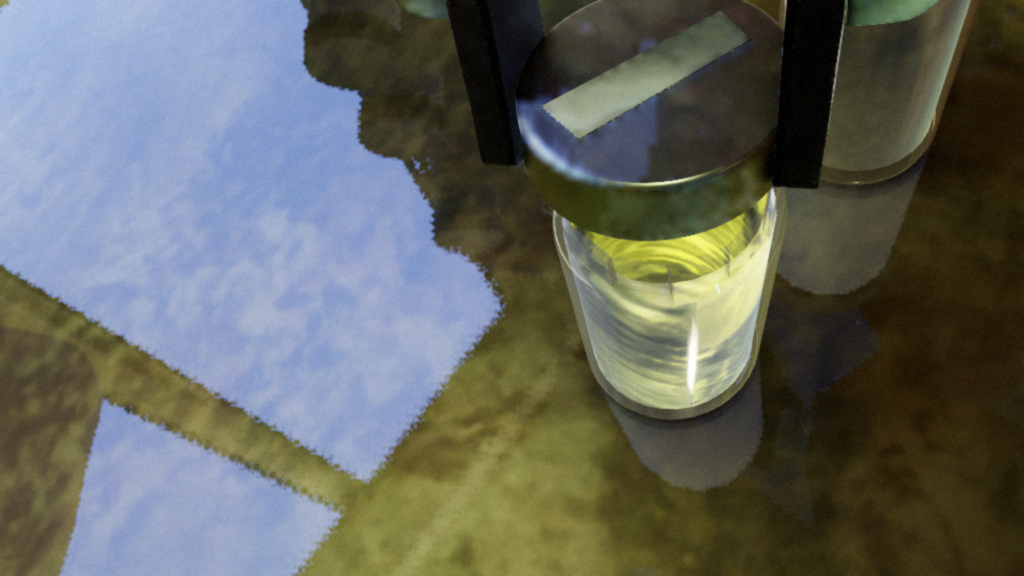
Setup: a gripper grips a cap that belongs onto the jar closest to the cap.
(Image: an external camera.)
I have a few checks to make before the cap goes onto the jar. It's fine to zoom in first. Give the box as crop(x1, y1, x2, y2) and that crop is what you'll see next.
crop(410, 0, 850, 440)
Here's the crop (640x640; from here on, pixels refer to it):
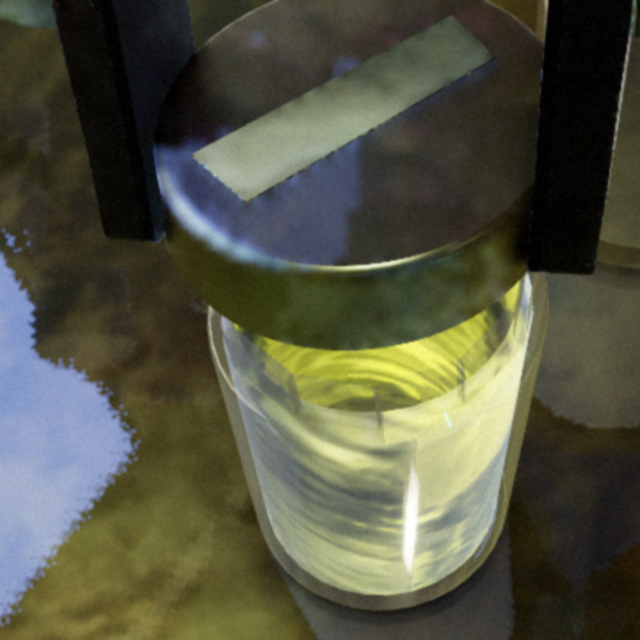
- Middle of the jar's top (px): [366, 246]
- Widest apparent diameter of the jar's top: 342 px
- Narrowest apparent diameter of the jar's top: 278 px
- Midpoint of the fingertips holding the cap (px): [359, 229]
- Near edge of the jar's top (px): [386, 395]
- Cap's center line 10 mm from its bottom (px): [350, 132]
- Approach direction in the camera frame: [0.23, 0.43, 0.87]
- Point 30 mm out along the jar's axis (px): [344, 73]
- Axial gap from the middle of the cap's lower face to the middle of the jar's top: 2.7 mm
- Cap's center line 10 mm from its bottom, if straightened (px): [348, 140]
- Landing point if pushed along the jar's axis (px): [357, 207]

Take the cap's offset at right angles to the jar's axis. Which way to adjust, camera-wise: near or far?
Near.

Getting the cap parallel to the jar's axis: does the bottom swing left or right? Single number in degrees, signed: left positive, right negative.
-2

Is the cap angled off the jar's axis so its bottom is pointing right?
No

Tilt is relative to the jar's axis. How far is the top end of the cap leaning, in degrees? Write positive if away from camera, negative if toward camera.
+6°
